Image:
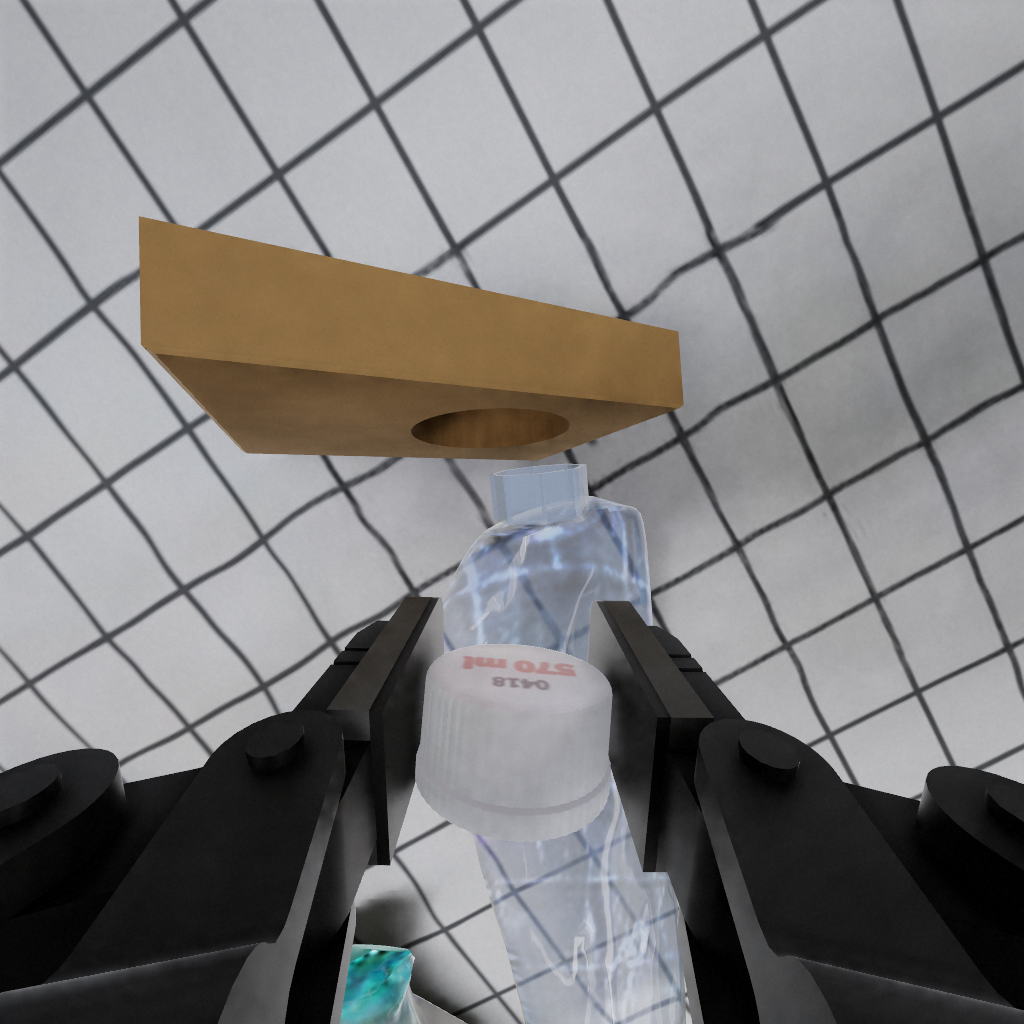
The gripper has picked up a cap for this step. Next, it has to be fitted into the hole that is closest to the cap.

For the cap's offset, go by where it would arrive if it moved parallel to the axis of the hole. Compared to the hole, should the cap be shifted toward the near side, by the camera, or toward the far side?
Toward the far side, 12.3 mm.

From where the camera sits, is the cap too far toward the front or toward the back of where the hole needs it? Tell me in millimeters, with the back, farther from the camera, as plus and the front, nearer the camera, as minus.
-12.3 mm

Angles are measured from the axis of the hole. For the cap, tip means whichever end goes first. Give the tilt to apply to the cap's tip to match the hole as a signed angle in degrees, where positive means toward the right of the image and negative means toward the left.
-8°

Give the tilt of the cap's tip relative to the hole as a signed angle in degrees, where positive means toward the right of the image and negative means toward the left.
+8°

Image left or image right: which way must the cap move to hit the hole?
Image left

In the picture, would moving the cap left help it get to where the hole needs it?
Yes

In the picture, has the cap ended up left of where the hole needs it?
No
